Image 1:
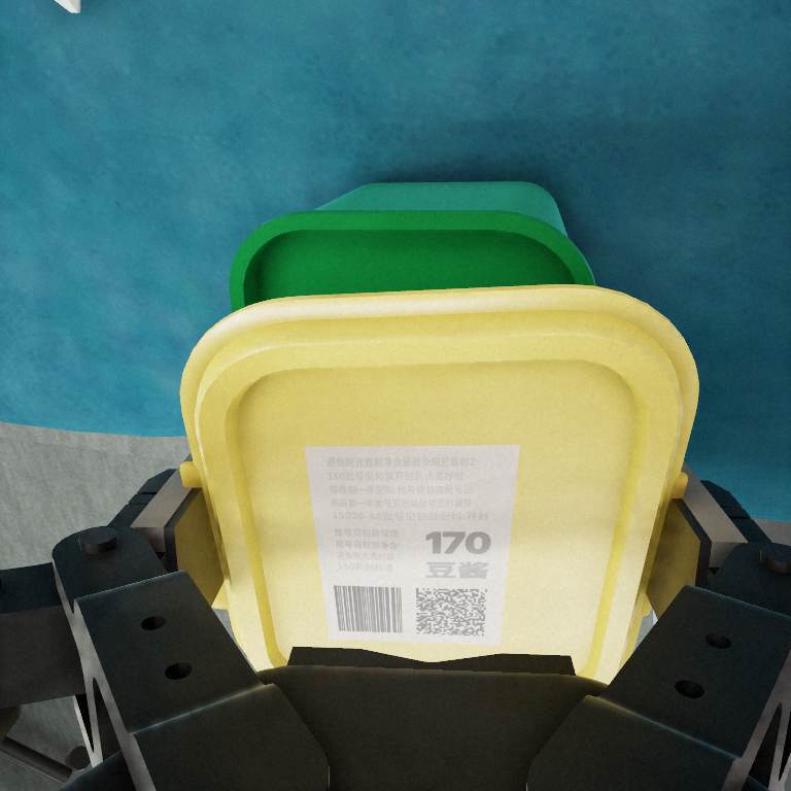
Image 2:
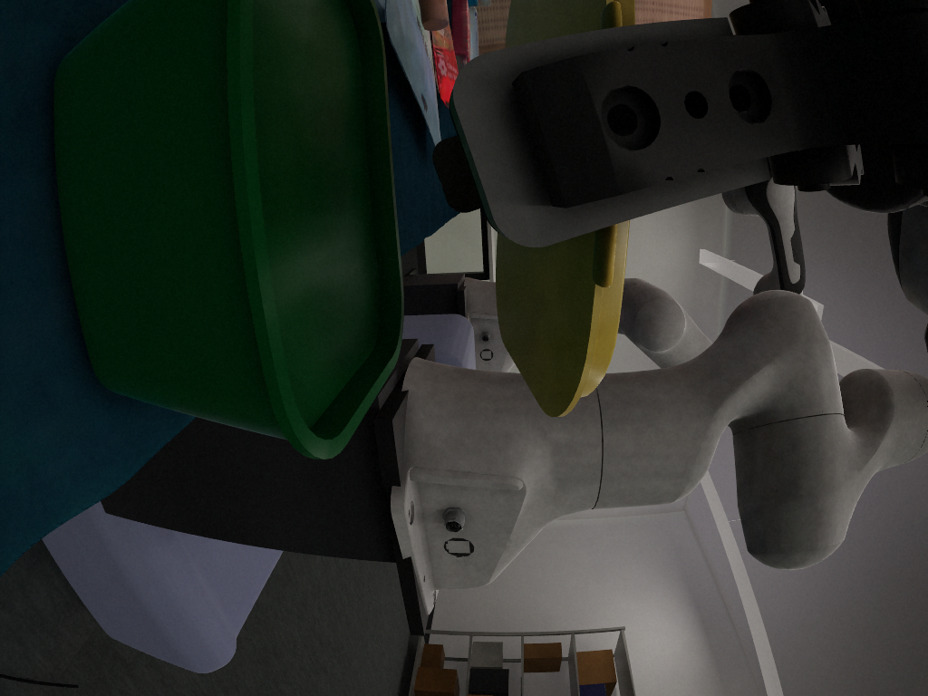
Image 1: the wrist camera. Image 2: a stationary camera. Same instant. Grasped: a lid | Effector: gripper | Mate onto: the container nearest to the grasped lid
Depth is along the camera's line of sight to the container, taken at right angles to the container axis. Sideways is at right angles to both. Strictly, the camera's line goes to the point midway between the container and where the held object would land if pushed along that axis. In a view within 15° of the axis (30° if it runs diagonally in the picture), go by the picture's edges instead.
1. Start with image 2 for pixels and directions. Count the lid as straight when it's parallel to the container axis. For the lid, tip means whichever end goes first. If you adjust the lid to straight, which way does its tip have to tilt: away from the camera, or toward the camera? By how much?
Away from the camera, 10 degrees
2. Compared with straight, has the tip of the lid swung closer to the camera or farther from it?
closer
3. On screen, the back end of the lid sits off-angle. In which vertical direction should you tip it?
Up
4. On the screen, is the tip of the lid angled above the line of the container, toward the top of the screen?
Yes
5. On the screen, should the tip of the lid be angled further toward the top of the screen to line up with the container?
No
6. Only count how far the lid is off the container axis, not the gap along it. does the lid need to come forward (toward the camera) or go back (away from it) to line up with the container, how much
forward, 12 mm
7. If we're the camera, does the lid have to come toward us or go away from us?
toward us
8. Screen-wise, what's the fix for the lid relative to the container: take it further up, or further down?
Take it further down on the screen.
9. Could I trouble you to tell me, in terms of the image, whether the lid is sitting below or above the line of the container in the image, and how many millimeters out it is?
Above, 2 mm
